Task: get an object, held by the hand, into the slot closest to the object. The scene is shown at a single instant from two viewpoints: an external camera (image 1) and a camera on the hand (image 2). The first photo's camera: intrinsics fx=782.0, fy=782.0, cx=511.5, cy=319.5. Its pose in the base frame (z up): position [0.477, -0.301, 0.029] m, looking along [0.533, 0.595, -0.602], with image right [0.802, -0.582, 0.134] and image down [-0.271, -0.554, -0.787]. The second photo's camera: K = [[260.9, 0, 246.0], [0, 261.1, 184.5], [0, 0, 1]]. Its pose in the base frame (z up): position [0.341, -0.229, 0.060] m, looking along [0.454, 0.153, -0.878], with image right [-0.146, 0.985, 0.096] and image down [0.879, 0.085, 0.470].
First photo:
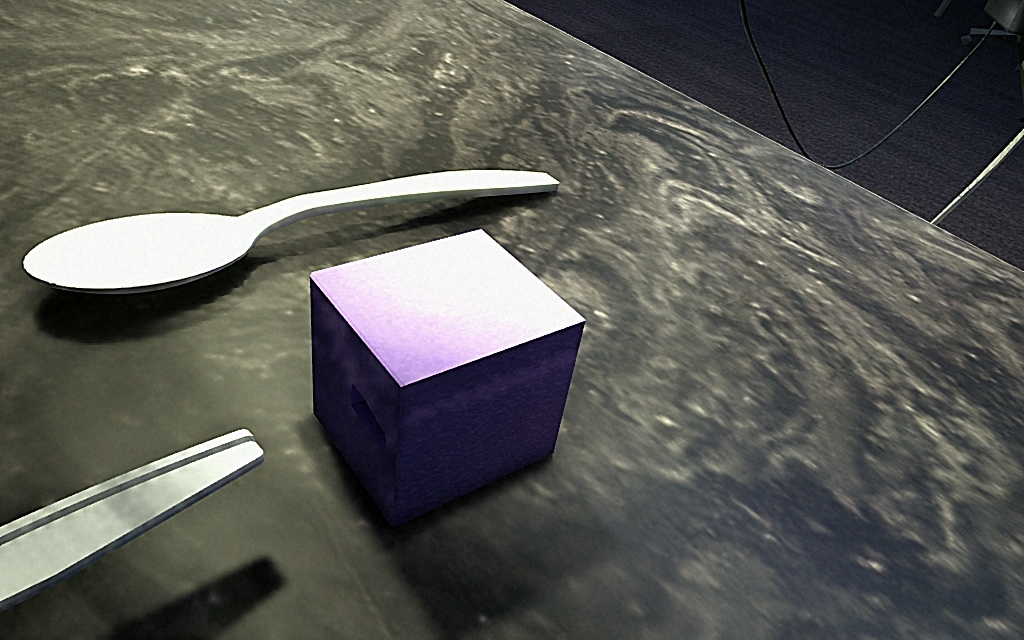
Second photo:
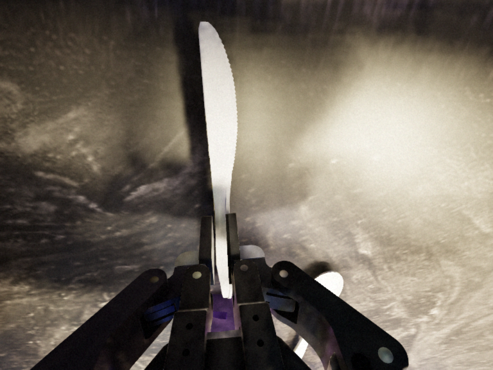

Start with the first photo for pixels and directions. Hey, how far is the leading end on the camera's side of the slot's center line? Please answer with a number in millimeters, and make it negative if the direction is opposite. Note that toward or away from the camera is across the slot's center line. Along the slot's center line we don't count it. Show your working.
The first photo: leading end at x=255, y=444, slot at x=368, y=416
The second photo: leading end at x=227, y=297, slot at x=218, y=315
Let g be the gap along the axis, d the offset away from the first photo's camera, and s the offset downward in the first photo
s ≈ -2.3 mm
In the first photo it looks 19.5 mm out along the axis: 0.94 g + 0.34 d = 19.5
In the second photo it looks 4.2 mm across the axis (right is positive): 0.55 d - 0.83 s = 4.2
Solving: g = 19.2 mm, d = 4.2 mm
Answer: -4.2
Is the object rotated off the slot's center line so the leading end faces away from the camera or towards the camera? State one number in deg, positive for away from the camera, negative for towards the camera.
6
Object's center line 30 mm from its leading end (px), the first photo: x=72, y=532
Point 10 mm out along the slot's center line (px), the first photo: x=316, y=435
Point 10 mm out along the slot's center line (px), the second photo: x=220, y=306
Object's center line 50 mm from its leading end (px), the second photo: x=224, y=246
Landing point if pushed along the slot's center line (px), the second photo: x=224, y=313
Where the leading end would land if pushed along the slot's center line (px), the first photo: x=356, y=407
